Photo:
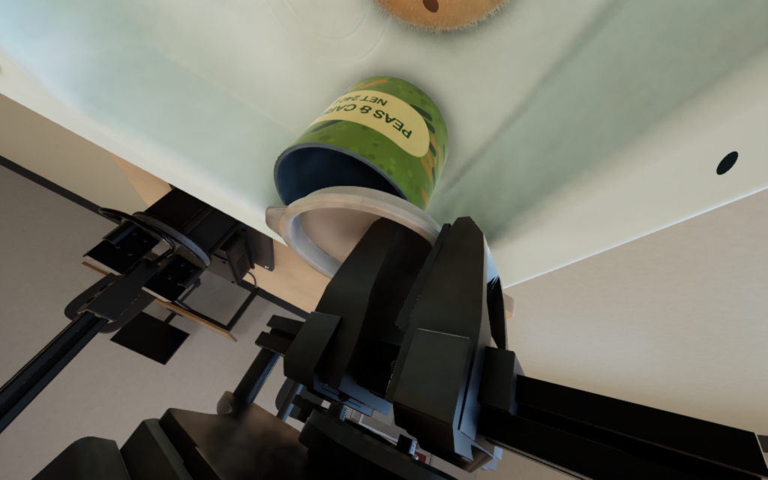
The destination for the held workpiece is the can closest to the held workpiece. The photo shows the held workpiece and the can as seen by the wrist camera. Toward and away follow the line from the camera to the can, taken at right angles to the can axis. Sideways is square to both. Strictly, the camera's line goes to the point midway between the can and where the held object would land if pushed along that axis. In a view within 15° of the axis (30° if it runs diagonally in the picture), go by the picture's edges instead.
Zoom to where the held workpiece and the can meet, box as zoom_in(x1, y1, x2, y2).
zoom_in(250, 0, 630, 380)
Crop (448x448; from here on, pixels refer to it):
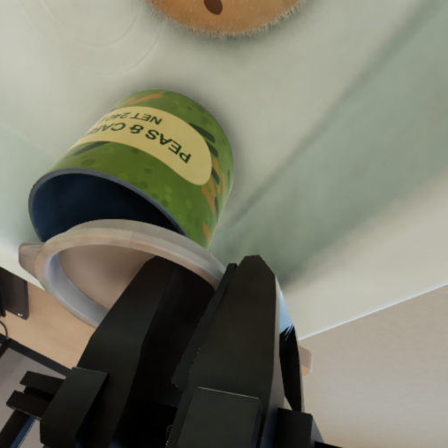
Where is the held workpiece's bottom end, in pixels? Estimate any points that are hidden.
(144, 282)
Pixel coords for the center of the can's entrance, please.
(109, 251)
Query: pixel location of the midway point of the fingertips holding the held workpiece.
(222, 280)
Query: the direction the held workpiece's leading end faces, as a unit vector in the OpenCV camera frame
[0.23, -0.82, 0.53]
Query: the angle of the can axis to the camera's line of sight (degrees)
55°
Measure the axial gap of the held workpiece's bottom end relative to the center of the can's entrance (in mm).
7.0 mm
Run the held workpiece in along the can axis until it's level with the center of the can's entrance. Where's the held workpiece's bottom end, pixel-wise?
(151, 267)
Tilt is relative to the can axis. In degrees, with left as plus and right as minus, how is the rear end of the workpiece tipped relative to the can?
-8°
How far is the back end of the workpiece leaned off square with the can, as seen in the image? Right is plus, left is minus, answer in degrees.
8°
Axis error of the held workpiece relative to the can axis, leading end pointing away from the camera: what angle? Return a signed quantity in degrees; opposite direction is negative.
-1
